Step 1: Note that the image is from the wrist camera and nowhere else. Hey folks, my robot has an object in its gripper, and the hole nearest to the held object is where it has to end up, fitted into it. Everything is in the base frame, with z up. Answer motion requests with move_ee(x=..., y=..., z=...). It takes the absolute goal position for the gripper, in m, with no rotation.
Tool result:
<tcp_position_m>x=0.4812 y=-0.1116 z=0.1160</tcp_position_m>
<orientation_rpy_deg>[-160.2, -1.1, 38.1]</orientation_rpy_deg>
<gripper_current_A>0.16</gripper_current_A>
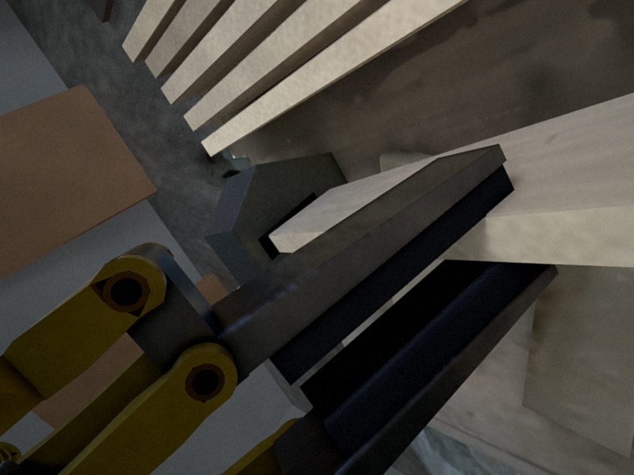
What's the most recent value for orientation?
[-160.2, -1.1, 38.1]

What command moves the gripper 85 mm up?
move_ee(x=0.4812, y=-0.1116, z=0.2010)
